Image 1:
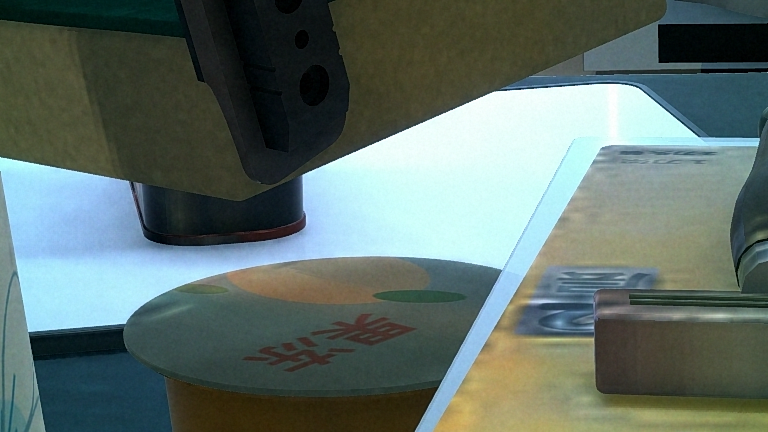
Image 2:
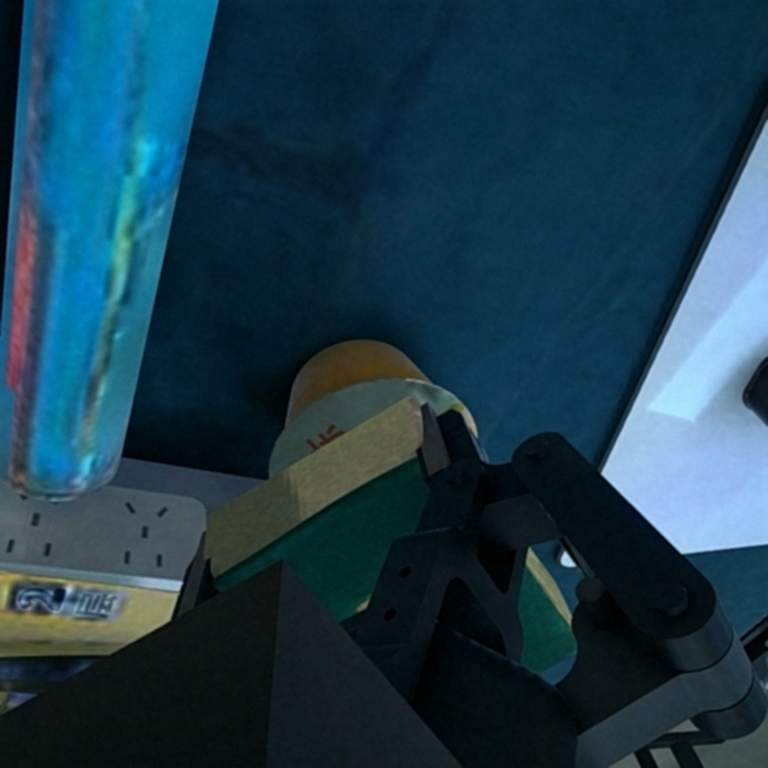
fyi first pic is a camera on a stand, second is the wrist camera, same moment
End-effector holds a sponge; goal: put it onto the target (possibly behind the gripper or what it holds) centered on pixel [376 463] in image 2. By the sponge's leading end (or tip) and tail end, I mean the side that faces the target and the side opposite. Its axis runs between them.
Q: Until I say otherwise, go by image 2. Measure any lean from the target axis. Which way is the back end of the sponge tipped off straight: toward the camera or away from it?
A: The back end is tipped toward the camera.
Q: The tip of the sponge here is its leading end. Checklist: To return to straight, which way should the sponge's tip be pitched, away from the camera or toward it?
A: The tip should be pitched 6° toward the camera.
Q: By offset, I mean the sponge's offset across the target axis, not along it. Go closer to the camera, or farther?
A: Farther.
